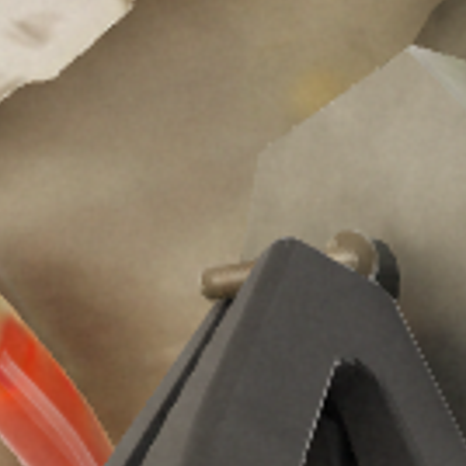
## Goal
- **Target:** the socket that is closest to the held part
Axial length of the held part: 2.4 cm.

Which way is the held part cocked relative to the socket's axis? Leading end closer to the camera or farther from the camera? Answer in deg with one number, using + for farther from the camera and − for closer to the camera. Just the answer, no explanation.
13
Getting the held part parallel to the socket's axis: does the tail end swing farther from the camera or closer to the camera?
Farther
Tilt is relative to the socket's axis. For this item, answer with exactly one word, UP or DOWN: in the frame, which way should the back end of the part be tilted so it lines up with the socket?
UP
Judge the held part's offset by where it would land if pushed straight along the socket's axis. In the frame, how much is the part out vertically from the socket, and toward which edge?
2.9 mm, toward the top edge
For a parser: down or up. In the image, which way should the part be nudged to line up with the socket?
down
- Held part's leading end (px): [359, 258]
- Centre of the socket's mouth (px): [365, 287]
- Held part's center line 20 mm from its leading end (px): [234, 280]
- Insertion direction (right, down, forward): [0.74, 0.14, 0.65]
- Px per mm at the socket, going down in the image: 9.4
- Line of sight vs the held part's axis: 38°
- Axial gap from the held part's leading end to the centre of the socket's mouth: 1.3 mm
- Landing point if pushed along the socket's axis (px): [368, 260]
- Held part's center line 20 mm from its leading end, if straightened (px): [207, 233]
